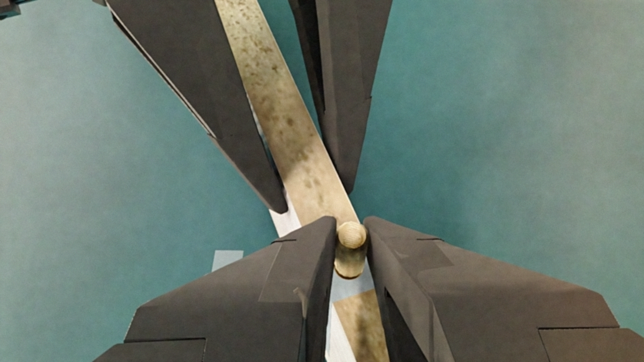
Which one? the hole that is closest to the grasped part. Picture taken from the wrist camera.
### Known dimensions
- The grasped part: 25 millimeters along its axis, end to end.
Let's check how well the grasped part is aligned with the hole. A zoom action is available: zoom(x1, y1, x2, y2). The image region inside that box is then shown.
zoom(280, 160, 420, 300)
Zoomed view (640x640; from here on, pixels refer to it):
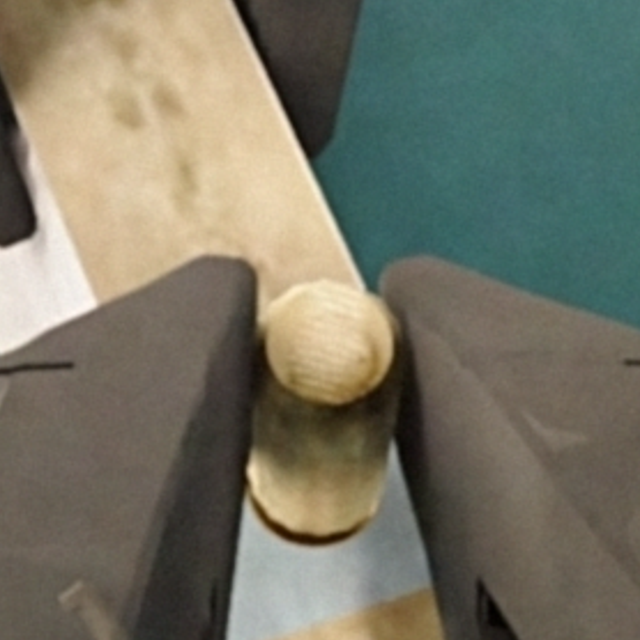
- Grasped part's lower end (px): (317, 475)
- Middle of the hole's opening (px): (313, 487)
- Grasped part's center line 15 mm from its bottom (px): (324, 399)
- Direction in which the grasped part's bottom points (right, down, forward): [0.01, 0.38, 0.92]
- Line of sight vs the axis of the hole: 27°
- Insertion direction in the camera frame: [0.01, 0.57, 0.82]
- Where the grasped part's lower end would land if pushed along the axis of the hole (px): (315, 516)
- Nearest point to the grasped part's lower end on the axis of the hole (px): (315, 446)

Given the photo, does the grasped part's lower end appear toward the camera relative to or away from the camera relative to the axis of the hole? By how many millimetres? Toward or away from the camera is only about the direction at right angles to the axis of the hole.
2 mm toward

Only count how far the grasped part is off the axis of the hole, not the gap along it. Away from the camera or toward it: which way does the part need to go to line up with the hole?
away

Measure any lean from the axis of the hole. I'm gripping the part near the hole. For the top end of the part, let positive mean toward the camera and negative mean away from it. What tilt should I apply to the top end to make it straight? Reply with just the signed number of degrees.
-12

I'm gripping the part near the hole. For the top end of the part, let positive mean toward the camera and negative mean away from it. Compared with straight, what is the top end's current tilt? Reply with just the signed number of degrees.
12
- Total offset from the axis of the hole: 2 mm
